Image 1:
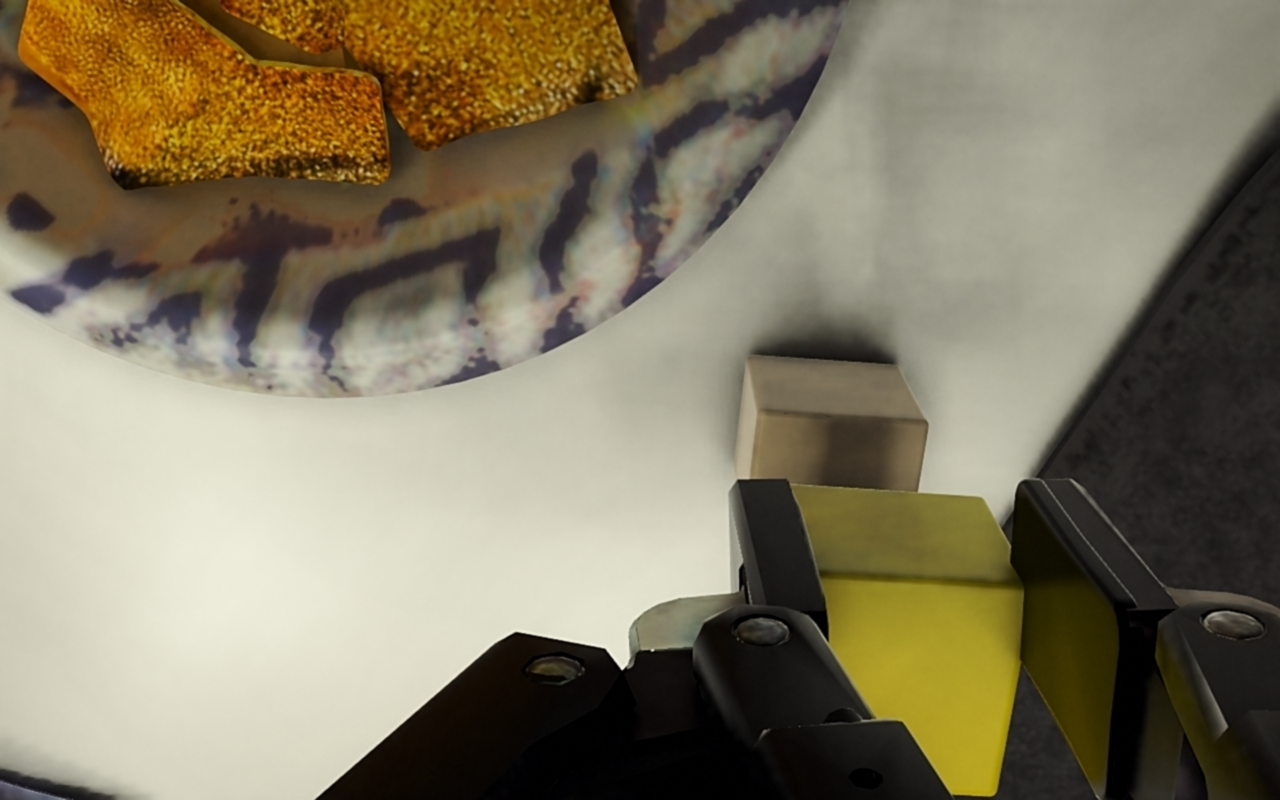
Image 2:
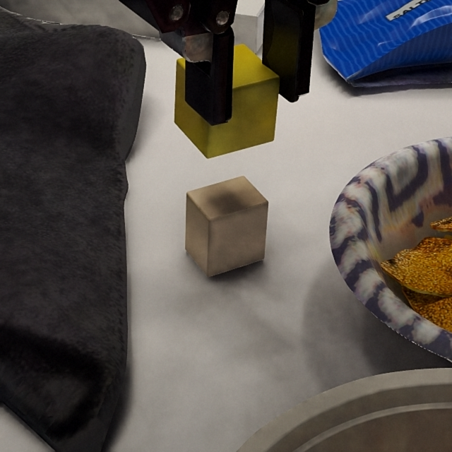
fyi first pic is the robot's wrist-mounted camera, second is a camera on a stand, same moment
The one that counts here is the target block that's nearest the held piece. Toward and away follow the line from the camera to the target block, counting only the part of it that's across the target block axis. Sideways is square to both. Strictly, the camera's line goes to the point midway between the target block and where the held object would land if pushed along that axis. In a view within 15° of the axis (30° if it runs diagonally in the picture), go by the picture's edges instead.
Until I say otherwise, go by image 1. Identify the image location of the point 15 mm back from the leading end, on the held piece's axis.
(883, 635)

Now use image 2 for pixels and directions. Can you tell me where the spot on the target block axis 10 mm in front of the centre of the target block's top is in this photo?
(227, 175)

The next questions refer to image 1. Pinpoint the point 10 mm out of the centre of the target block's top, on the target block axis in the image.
(846, 507)

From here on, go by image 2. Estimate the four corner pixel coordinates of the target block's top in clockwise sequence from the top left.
(184, 191), (243, 174), (270, 201), (209, 219)

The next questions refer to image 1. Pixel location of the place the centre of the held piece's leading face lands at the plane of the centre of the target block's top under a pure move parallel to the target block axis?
(831, 504)

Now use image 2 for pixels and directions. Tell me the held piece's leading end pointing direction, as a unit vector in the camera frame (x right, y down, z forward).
[-0.03, 0.80, 0.60]

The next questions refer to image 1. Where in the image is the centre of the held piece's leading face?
(863, 585)

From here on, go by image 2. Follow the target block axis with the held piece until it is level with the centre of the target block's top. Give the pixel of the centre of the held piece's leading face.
(223, 191)

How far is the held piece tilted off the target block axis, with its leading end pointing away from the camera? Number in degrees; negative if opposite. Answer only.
+1

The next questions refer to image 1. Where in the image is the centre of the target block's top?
(835, 481)

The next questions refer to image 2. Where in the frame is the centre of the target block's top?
(227, 196)

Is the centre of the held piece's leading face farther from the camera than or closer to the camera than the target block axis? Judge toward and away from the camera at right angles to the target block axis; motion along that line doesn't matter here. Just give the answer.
farther

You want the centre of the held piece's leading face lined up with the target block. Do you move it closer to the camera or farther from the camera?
closer

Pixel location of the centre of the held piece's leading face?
(223, 132)

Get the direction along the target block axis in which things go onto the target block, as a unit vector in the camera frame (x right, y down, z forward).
[-0.01, 0.81, 0.59]
